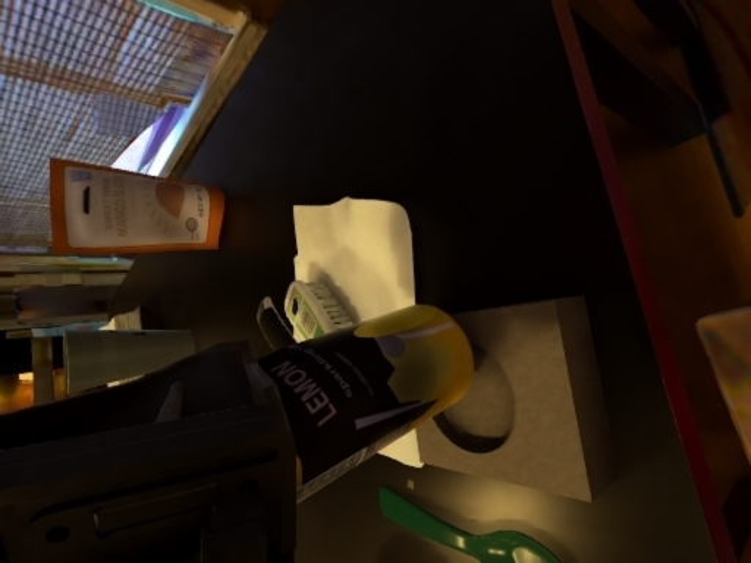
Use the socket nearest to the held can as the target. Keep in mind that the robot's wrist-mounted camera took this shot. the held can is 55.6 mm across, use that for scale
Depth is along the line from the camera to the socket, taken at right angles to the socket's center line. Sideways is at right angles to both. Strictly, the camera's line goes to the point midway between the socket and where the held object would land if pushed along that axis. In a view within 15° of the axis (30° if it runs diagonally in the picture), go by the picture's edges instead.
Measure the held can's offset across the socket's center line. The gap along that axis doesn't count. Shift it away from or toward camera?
Toward

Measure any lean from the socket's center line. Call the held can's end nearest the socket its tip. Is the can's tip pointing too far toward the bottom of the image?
No

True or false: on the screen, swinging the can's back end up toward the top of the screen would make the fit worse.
False
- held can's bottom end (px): (438, 349)
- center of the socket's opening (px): (465, 395)
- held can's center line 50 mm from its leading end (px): (372, 380)
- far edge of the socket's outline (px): (427, 403)
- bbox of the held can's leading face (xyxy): [407, 309, 474, 390]
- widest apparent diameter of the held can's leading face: 86 px
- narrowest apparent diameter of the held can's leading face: 62 px
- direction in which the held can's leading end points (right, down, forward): [0.72, -0.18, 0.67]
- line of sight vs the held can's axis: 43.1°
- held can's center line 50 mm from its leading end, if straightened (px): (368, 364)
